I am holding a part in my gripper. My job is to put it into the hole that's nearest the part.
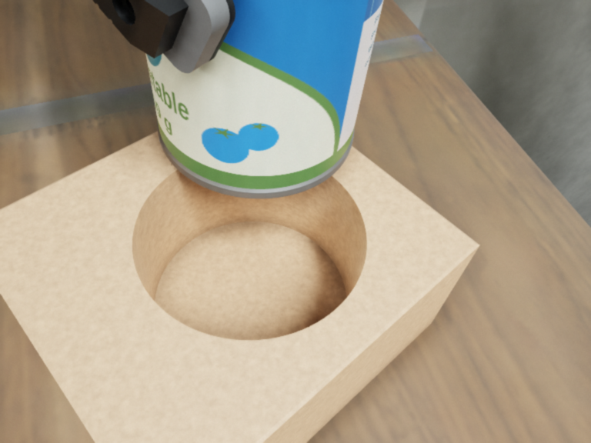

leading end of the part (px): [257, 124]
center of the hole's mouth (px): [251, 231]
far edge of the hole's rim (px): [252, 149]
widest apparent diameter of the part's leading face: 195 px
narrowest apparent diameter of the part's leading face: 134 px
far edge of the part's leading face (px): [257, 65]
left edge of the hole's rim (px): [133, 231]
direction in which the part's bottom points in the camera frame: [-0.08, 0.60, 0.80]
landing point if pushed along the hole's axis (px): [257, 126]
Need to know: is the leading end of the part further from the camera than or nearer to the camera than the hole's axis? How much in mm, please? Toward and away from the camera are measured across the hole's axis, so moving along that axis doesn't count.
further, 45 mm
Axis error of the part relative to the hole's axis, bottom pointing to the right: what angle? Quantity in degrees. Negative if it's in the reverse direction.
-1.0
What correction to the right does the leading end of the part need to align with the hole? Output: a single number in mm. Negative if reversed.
-2
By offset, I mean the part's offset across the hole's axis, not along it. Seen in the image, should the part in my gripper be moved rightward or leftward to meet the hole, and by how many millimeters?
Leftward, 2 mm
